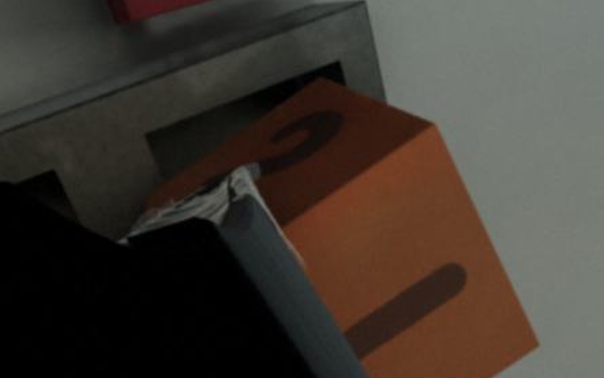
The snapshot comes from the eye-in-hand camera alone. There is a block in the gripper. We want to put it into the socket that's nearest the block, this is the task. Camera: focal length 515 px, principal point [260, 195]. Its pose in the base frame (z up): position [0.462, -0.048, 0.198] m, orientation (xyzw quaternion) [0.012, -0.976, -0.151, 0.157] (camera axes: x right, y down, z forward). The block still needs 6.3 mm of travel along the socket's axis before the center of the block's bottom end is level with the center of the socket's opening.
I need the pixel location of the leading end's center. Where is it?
[286, 216]
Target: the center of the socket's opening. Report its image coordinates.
[276, 191]
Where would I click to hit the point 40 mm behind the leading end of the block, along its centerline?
[345, 302]
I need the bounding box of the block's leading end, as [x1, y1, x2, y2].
[143, 75, 409, 335]
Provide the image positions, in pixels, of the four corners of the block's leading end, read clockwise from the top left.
[143, 196], [320, 75], [409, 233], [258, 335]
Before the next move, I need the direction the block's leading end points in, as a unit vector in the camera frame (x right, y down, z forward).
[-0.22, -0.35, 0.91]
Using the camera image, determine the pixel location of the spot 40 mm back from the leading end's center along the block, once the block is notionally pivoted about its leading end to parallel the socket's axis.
[364, 291]
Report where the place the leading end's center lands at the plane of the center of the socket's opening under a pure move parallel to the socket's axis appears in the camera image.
[278, 208]
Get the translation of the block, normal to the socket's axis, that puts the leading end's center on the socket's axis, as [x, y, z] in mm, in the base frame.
[0.9, -4.6, 0.0]
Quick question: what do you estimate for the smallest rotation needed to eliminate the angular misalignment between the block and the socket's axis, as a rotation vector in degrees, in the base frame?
[3, -5, 0]
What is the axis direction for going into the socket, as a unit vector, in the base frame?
[0.00, 0.00, -1.00]
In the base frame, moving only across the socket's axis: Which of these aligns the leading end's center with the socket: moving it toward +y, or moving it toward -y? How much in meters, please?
-y, 0.005 m
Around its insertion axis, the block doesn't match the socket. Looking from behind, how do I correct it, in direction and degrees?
Clockwise by 15°
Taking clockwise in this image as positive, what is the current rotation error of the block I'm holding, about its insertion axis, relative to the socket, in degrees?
-15°
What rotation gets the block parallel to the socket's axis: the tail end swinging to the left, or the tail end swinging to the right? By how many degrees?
Right, 5°
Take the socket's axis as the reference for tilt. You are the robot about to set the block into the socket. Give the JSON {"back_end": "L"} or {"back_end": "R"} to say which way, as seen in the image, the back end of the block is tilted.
{"back_end": "L"}
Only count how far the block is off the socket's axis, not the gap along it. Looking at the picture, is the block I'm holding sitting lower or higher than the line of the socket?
lower
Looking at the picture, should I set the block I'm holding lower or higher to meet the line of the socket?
higher
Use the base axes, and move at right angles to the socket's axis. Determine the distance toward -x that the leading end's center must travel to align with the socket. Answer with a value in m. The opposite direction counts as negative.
-0.001
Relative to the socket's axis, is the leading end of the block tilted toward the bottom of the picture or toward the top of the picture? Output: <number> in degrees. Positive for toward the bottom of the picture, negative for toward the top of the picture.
-3
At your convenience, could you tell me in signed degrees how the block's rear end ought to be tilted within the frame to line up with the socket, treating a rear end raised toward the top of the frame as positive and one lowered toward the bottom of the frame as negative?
+3°
